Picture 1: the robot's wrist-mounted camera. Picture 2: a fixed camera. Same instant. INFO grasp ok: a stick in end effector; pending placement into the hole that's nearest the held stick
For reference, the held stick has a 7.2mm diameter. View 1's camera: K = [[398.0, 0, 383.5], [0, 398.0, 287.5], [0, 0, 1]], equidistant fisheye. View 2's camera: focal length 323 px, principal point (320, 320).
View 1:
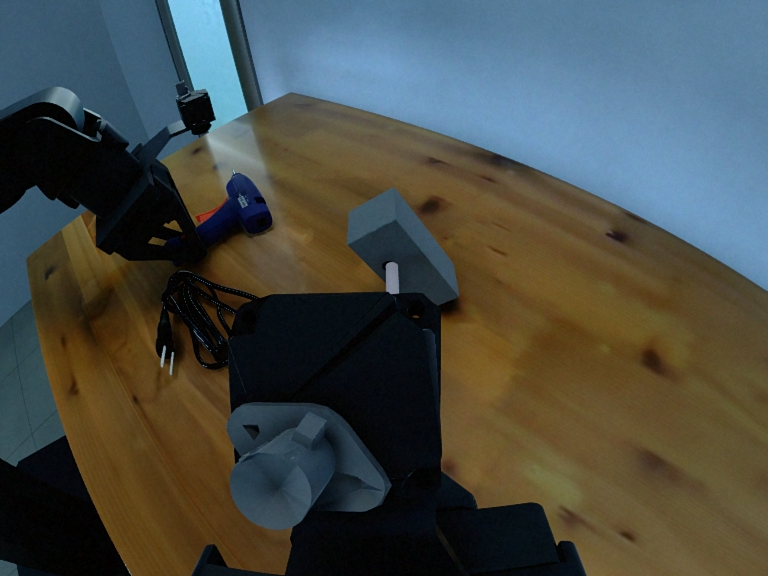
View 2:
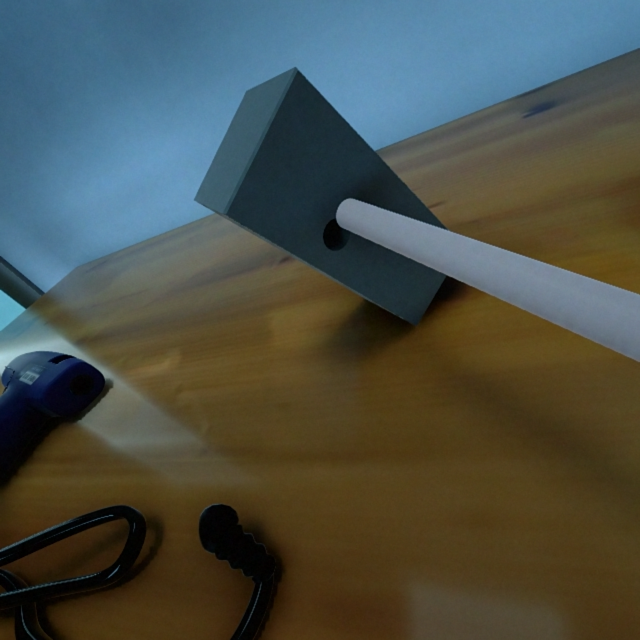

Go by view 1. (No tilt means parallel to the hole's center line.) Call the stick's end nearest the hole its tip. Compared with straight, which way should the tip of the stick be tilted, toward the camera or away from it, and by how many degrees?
Away from the camera, 6.7°
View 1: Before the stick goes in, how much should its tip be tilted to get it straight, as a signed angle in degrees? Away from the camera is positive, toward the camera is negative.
+6.7°
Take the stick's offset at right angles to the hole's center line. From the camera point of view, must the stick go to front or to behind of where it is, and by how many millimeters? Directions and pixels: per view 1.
To behind, 6 mm
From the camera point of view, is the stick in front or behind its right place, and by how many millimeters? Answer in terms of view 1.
In front, 6 mm
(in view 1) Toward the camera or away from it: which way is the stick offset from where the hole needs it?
Toward
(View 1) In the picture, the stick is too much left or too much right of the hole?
Too much right
